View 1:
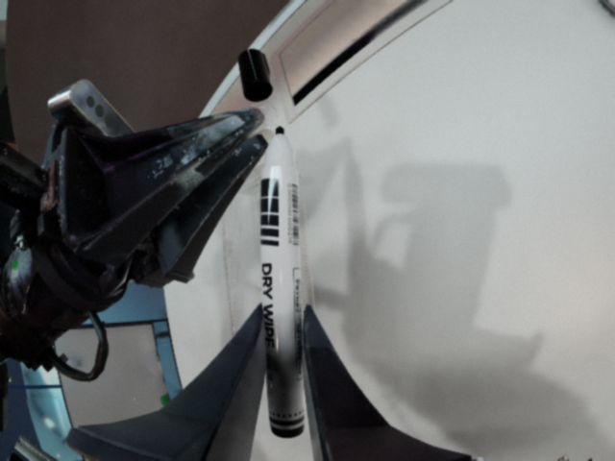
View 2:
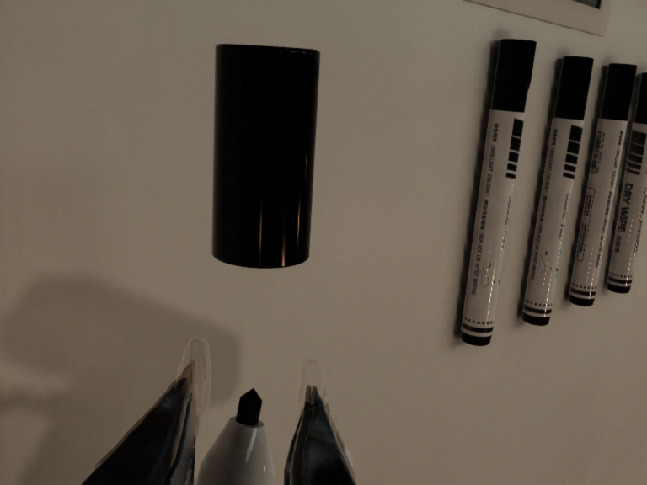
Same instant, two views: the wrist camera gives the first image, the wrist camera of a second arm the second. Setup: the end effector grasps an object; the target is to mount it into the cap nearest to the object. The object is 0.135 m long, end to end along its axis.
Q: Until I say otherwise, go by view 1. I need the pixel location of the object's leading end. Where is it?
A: (279,125)
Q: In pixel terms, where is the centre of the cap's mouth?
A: (258,91)
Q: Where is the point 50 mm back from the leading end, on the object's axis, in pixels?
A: (280,235)
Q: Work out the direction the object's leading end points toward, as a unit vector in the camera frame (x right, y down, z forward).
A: [-0.03, -0.99, 0.16]
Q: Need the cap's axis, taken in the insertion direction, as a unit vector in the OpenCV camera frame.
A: [-0.25, -0.92, 0.30]
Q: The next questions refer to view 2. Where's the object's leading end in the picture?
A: (253,387)
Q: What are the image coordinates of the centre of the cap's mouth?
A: (260,254)
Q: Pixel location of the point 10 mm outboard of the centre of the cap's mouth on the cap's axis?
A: (258,315)
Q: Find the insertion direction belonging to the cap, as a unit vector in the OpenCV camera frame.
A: [0.06, -0.97, -0.25]
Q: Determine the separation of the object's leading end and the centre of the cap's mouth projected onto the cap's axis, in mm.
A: 26 mm
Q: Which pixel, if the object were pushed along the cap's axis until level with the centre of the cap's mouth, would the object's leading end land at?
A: (258,244)
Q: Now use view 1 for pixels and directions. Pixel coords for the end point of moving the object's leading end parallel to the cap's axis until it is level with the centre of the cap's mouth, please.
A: (270,89)
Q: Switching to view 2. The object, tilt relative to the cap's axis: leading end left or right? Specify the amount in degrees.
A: Right, 9°
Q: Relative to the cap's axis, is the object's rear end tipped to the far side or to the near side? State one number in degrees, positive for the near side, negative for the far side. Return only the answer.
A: +12
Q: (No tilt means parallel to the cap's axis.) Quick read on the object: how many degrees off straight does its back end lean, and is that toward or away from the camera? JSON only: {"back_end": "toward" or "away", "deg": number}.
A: {"back_end": "toward", "deg": 12}
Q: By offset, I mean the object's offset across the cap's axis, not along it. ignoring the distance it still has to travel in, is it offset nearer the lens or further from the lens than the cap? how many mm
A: further from the lens, 6 mm
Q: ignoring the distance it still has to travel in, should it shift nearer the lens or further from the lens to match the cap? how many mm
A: nearer the lens, 6 mm
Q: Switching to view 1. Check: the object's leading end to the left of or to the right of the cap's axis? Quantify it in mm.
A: Right, 6 mm
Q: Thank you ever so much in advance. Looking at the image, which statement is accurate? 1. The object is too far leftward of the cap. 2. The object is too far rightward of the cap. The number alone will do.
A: 2
